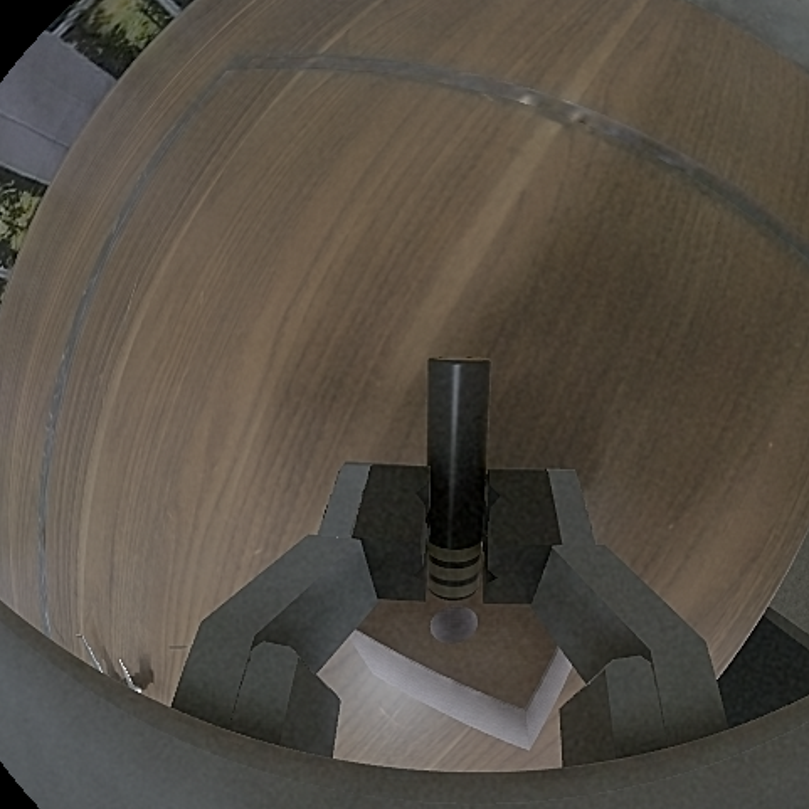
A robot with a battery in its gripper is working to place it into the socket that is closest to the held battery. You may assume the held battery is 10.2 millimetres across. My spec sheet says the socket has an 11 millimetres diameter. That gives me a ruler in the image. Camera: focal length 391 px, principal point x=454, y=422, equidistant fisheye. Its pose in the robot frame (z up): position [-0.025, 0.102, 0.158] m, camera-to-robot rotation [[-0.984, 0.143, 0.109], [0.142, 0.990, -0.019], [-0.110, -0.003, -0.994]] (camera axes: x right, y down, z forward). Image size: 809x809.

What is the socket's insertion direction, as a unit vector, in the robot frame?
[0.01, 0.90, -0.44]

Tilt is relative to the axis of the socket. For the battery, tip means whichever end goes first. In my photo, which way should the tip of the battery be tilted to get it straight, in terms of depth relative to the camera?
Away from the camera

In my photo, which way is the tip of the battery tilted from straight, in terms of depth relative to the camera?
Toward the camera

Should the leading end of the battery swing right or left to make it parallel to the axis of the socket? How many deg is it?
13° right

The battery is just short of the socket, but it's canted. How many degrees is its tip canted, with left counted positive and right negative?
+13°

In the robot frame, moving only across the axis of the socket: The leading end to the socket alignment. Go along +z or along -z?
-z

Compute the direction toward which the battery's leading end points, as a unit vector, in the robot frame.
[0.19, 0.95, -0.24]

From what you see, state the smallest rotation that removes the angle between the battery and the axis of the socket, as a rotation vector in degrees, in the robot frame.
[-12, 5, 10]

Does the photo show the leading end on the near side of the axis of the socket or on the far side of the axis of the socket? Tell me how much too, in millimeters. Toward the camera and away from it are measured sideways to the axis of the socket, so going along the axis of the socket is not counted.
2.9 mm to the near side

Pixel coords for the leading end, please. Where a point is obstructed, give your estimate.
x=452, y=589

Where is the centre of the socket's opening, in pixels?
x=453, y=624

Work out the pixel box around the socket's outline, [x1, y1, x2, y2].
[430, 605, 477, 643]

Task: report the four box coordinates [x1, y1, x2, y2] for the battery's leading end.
[426, 574, 478, 606]

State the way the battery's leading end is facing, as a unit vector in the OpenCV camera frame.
[-0.03, 0.97, 0.24]

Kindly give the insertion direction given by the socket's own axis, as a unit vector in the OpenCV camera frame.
[0.17, 0.89, 0.42]

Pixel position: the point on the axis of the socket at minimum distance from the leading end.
x=441, y=581

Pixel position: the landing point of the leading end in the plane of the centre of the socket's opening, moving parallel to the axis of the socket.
x=464, y=631
